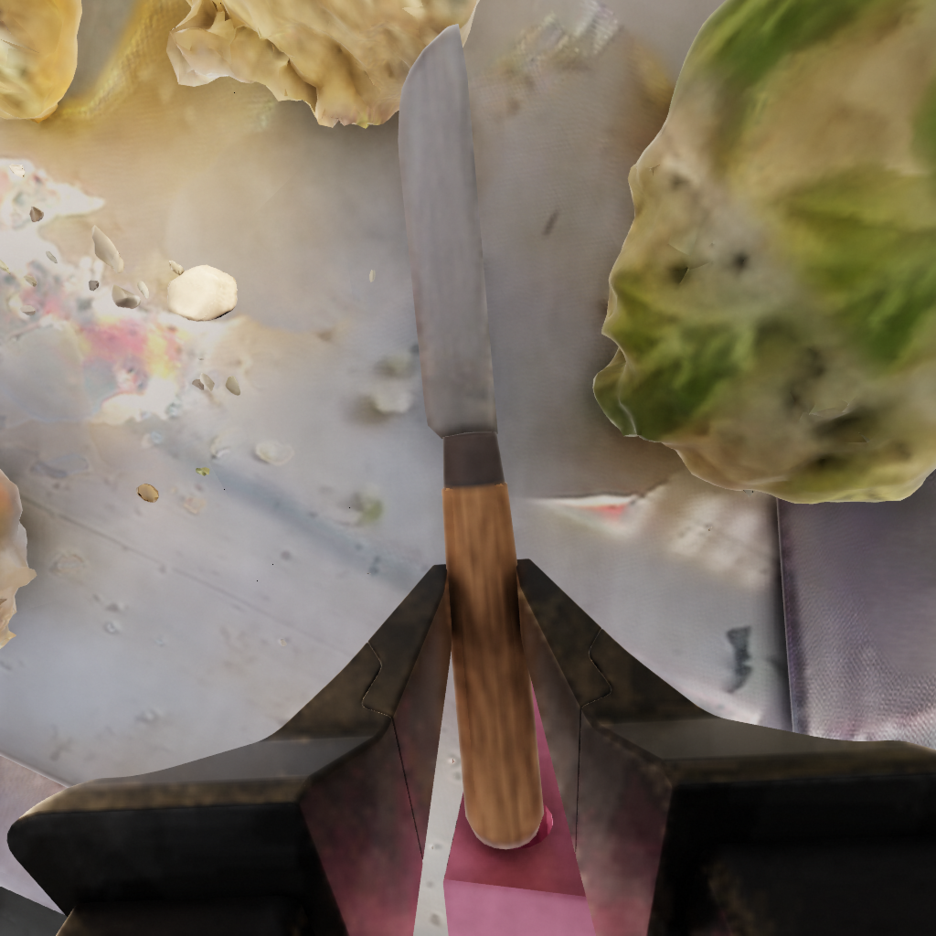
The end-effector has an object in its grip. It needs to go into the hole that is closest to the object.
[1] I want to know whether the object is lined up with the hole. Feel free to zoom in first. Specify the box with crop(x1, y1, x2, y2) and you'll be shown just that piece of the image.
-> crop(350, 486, 800, 936)
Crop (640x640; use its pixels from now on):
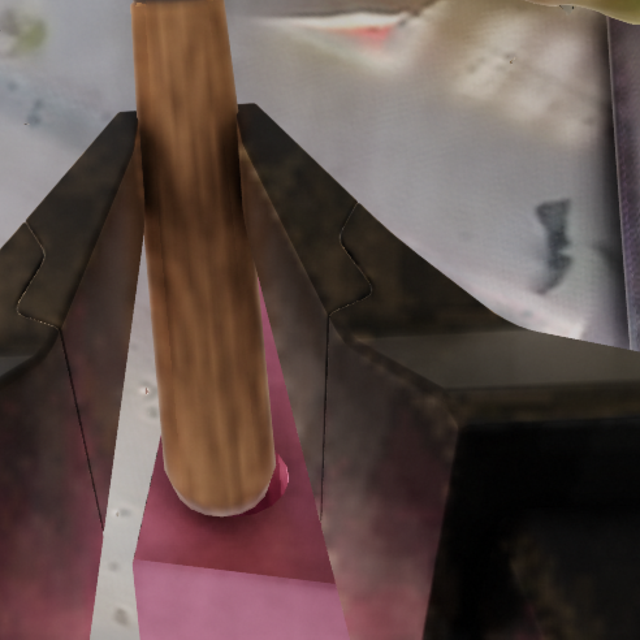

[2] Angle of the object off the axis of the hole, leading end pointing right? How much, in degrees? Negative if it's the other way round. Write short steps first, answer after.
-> Leading end at [222, 485]
50 mm back along its center line: [198, 242]
If it were straight, that would be at [200, 239]
The difference has a component of 1.9 px left
At about 5.39 px/mm, that's 1.9 / 5.39 = 0.4 mm
Its back end leans asin(0.4 / 50) = 0° that way
=> 0

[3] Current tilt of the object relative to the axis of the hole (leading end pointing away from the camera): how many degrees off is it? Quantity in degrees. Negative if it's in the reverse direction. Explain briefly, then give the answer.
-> If it were straight, the object would be seen about 44° from end-on
It's seen about 43° from end-on
Its back end leans 44 - 43 = 1° closer to the camera, so its leading end points farther from the camera
=> +1

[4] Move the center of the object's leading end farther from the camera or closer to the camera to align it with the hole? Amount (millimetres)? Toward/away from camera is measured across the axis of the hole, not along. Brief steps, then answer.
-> Leading end at [222, 485], hole at [232, 474]
Gap along the axis ≈ 3.0 mm
Pushed straight in, it lands at [223, 499]
Its miss has a component of 24.2 px closer to the camera
Scale that way ≈ 4.88 px/mm
Offset = 24.2 / 4.88 = 5.0 mm
=> Farther, 5.0 mm
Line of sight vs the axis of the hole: 44°
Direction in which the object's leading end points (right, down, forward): [0.10, 0.99, 0.10]
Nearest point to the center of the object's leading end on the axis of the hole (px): [231, 461]
